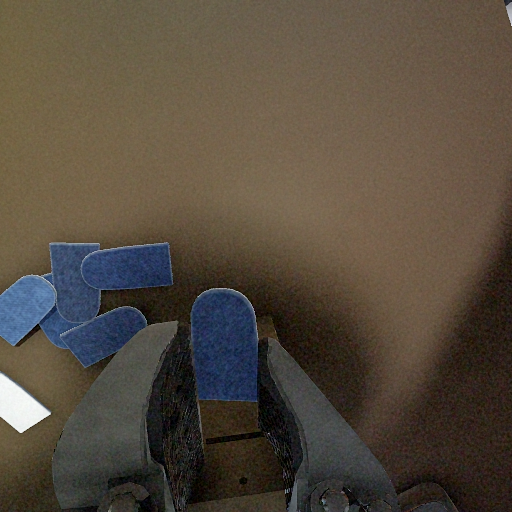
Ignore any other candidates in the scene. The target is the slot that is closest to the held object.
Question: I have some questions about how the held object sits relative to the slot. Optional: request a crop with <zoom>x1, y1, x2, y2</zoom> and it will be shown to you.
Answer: <zoom>110, 260, 360, 510</zoom>
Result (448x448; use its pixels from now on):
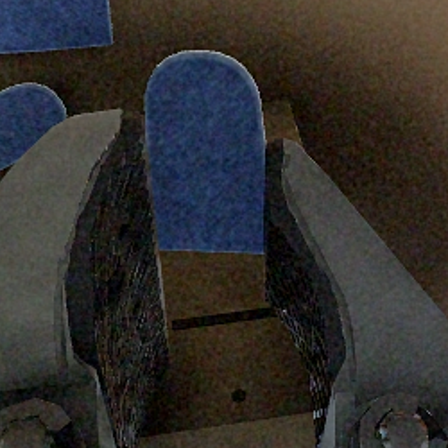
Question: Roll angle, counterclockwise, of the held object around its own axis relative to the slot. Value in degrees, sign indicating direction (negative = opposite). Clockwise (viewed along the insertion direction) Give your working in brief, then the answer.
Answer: Across its leading end, its midline runs from (156, 247) to (272, 251)
Matched to the slot, that would run from (155, 256) to (271, 242)
So it's rolled about 13° clockwise
Answer: -13
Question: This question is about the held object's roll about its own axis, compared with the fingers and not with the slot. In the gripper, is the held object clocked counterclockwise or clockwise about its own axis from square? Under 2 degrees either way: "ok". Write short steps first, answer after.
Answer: Across its leading end, its midline runs from (156, 247) to (272, 251)
Square in the fingers, that would run from (155, 254) to (272, 243)
So it's rolled about 11° clockwise
Answer: clockwise
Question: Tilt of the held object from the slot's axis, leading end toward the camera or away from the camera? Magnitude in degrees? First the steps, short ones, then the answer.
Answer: Leading end at (213, 249)
30 mm back along its center line: (201, 92)
If it were straight, that would be at (200, 92)
The difference has a component of 0.3 px toward the camera
At about 3.3 px/mm, that's 0.3 / 3.3 = 0.1 mm
Its back end leans asin(0.1 / 30) = 0° that way
Answer: 0 degrees
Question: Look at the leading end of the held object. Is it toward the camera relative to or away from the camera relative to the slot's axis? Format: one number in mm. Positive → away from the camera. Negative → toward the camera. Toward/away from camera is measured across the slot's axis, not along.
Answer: -2.3
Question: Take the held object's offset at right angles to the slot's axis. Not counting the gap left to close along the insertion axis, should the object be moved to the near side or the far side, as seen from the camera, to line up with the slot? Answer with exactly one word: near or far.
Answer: far
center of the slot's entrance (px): (228, 318)
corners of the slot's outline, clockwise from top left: (171, 320), (283, 305), (286, 315), (171, 331)
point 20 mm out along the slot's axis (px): (221, 227)
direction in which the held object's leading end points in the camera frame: [0.04, 0.92, 0.40]
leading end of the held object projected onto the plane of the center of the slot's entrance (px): (220, 328)
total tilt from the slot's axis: 0 degrees
